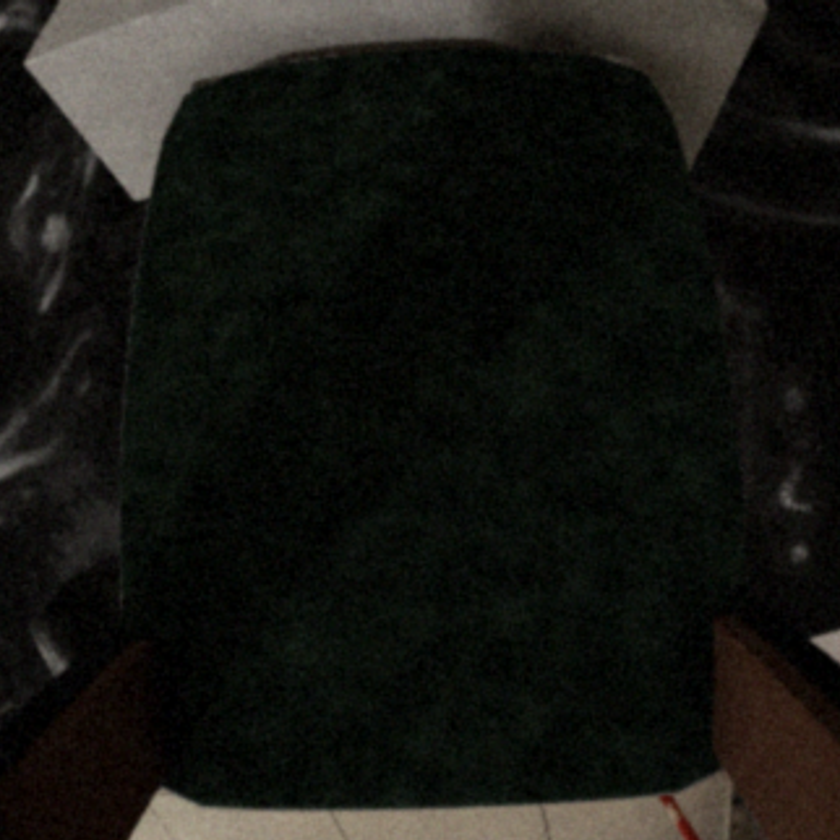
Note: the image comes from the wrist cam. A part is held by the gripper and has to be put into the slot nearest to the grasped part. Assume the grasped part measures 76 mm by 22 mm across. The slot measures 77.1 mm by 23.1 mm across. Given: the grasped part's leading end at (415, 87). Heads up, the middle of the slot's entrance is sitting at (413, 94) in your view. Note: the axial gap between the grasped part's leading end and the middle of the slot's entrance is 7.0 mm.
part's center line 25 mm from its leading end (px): (419, 192)
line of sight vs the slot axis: 40 degrees
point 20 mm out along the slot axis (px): (411, 166)
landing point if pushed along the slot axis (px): (416, 65)

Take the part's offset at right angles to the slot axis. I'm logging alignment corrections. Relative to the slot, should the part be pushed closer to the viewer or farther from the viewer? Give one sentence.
It should be pushed farther from the viewer.

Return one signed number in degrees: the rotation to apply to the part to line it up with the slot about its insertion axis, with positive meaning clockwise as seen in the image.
-2

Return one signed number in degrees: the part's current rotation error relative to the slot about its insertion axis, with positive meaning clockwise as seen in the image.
2

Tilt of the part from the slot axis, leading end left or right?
left

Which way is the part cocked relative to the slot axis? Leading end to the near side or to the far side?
near side
